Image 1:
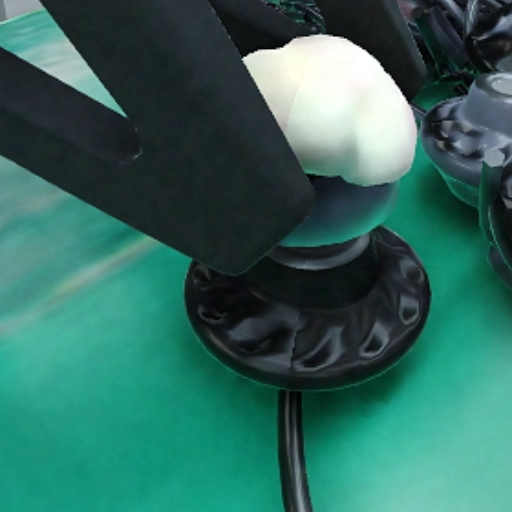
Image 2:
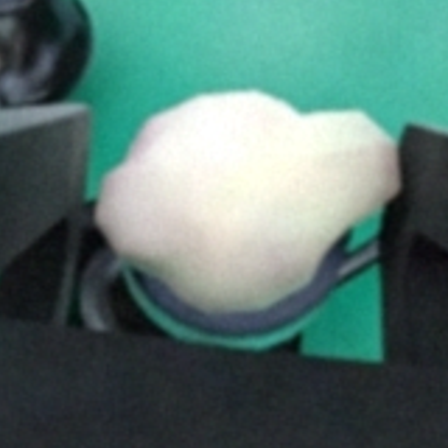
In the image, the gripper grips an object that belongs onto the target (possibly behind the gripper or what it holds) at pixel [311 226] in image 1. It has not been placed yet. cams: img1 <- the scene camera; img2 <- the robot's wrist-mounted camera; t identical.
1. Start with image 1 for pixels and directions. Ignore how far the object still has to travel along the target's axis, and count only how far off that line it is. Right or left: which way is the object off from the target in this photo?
It's off to the left.
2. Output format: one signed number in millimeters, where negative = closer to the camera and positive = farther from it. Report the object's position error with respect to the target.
-8.3
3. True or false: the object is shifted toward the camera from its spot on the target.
True
